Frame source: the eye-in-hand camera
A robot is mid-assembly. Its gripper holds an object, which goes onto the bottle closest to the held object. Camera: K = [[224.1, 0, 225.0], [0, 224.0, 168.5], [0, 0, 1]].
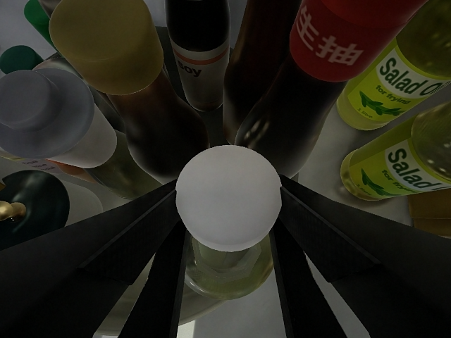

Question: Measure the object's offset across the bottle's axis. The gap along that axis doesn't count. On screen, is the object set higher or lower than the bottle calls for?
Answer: higher

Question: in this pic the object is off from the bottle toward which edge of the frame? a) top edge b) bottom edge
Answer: a

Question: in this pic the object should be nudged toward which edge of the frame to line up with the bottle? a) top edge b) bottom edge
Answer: b

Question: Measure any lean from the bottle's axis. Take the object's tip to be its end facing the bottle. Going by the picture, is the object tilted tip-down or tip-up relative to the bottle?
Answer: tip-down

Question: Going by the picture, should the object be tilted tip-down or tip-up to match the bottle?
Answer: tip-up

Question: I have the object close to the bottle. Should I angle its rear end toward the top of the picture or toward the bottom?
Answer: Bottom
